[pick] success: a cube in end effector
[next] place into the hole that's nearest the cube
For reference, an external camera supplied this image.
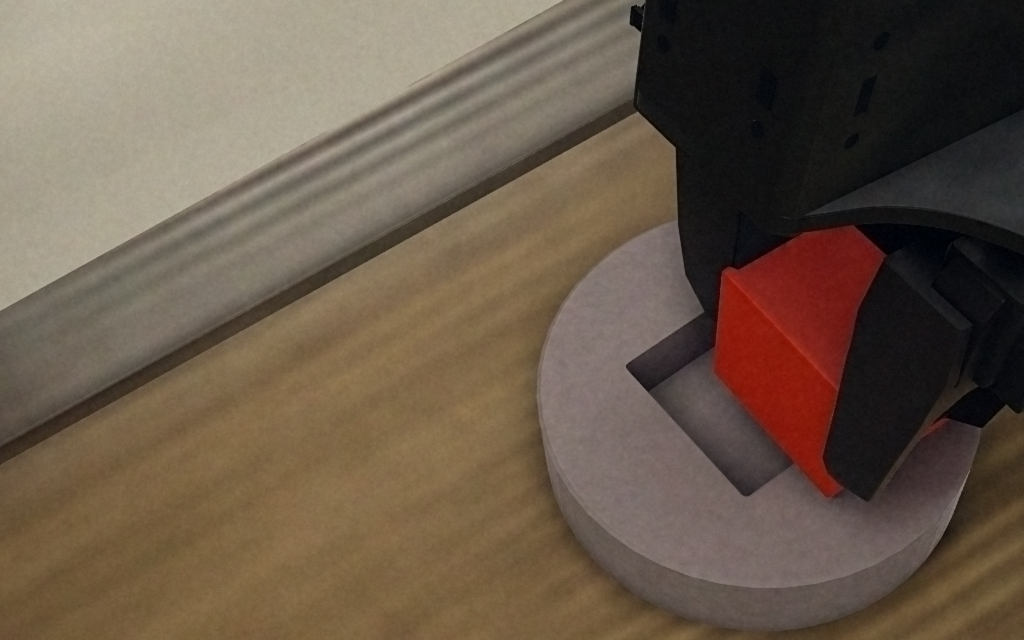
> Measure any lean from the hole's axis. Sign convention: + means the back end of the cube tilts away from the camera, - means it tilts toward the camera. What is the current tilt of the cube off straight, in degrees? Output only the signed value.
+2
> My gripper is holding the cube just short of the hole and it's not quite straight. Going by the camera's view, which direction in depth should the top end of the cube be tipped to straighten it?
Toward the camera
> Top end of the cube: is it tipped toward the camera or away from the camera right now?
away
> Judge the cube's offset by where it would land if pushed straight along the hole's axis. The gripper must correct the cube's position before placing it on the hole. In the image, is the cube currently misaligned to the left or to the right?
To the right
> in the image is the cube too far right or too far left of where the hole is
too far right
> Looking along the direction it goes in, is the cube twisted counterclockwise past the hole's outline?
No.
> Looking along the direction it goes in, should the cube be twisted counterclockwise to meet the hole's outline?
Yes.
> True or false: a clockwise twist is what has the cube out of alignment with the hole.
True
